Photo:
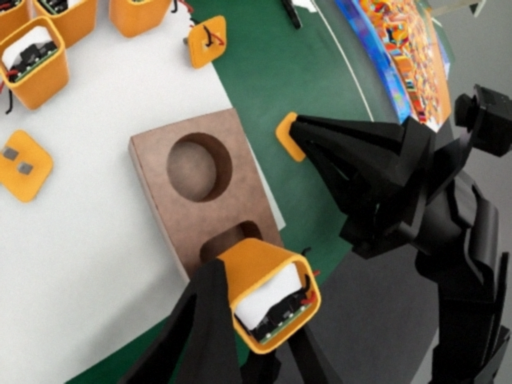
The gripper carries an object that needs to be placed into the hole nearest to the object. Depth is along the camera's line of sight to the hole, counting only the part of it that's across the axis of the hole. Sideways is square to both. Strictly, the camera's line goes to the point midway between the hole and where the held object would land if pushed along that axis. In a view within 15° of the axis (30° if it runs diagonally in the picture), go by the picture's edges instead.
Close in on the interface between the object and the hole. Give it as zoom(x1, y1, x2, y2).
zoom(90, 164, 310, 384)
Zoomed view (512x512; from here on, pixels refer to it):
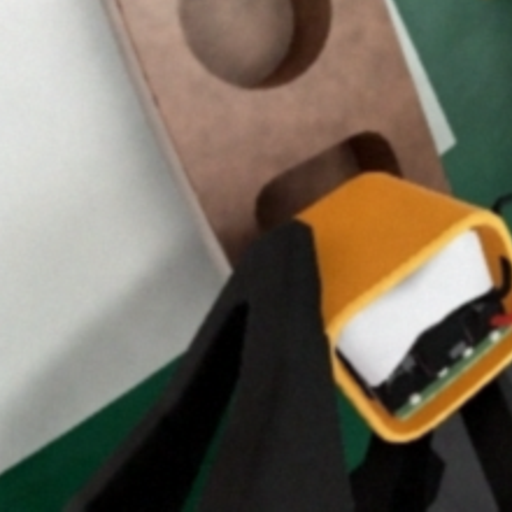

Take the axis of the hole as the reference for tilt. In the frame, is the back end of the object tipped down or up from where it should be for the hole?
down

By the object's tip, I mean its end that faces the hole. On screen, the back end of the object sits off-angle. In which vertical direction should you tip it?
Up

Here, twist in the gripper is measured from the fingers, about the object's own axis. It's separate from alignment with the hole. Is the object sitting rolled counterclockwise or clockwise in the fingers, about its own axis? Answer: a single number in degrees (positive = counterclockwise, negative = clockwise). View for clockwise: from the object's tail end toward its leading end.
-29.2

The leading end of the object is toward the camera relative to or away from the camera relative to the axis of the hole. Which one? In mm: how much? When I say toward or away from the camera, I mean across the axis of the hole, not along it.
6.7 mm toward

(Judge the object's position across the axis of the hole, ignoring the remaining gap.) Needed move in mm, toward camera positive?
-6.7 mm

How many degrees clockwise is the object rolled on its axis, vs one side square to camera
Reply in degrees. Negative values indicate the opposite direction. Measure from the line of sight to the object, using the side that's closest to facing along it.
17.3

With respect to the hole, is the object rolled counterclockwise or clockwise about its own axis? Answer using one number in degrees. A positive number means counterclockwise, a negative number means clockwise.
6.6

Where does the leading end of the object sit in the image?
(345, 258)

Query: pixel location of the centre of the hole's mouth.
(344, 222)

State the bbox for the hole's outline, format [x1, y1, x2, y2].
[255, 132, 419, 312]

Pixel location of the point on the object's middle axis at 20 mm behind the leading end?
(397, 300)

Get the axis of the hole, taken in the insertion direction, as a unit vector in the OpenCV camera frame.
[-0.55, 0.04, 0.83]

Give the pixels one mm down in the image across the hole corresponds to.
4.3

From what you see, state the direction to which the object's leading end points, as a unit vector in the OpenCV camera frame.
[-0.50, -0.07, 0.87]

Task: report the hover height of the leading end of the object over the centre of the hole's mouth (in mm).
17.0

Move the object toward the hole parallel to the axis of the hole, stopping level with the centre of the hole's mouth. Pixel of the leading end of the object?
(308, 239)

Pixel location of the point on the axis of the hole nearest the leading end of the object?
(384, 238)

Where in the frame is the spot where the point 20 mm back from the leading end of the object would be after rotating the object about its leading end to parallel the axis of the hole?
(403, 287)
